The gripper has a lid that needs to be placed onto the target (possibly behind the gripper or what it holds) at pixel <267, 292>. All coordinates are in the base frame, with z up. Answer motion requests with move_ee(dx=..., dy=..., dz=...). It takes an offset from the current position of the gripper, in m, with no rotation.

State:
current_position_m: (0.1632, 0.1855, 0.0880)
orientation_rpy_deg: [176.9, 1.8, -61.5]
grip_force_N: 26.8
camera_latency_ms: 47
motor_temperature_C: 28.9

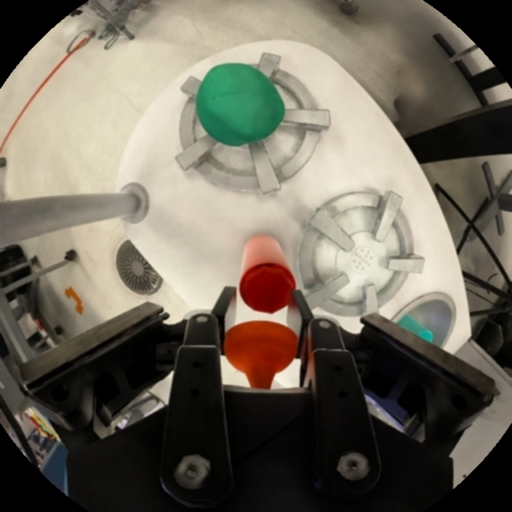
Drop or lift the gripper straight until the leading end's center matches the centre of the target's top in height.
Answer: move_ee(dx=0.0000, dy=0.0000, dz=-0.0329)
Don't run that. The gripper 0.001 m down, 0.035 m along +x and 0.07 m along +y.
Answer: move_ee(dx=0.0350, dy=0.0700, dz=-0.0010)
